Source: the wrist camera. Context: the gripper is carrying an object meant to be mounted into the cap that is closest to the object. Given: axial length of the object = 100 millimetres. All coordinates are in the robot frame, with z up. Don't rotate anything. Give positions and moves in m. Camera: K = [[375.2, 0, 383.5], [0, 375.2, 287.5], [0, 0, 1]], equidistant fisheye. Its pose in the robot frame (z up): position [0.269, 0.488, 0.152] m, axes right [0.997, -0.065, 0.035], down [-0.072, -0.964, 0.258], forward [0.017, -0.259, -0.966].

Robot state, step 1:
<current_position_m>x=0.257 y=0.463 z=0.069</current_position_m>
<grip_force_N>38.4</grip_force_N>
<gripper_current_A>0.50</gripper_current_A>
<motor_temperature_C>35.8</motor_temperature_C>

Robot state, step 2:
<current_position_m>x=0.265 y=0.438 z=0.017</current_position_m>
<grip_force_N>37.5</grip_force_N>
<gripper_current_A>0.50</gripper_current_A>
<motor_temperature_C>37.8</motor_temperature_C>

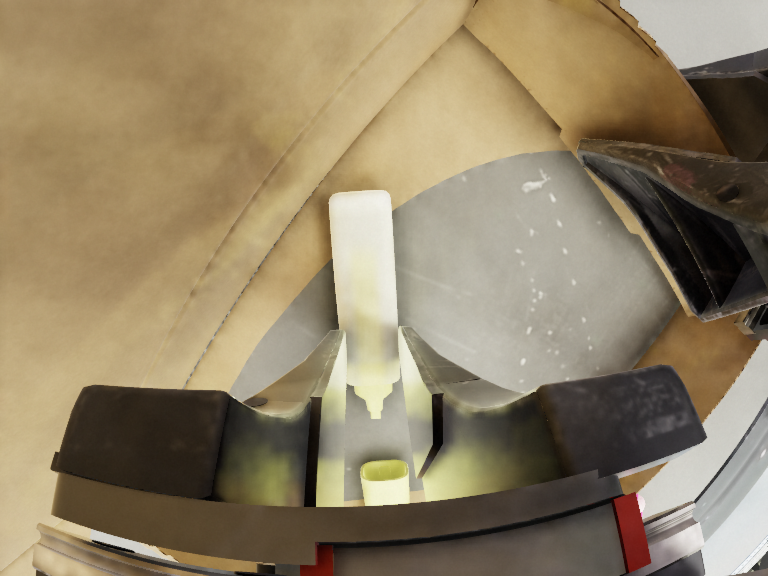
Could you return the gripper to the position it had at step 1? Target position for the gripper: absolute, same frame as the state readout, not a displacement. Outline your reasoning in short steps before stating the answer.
Now at x=0.265 y=0.438 z=0.017
Move by x=-0.008 y=0.025 z=0.052
x: 0.265 - 0.008 = 0.257
y: 0.438 + 0.025 = 0.463
z: 0.017 + 0.052 = 0.069
Answer: x=0.257 y=0.463 z=0.069
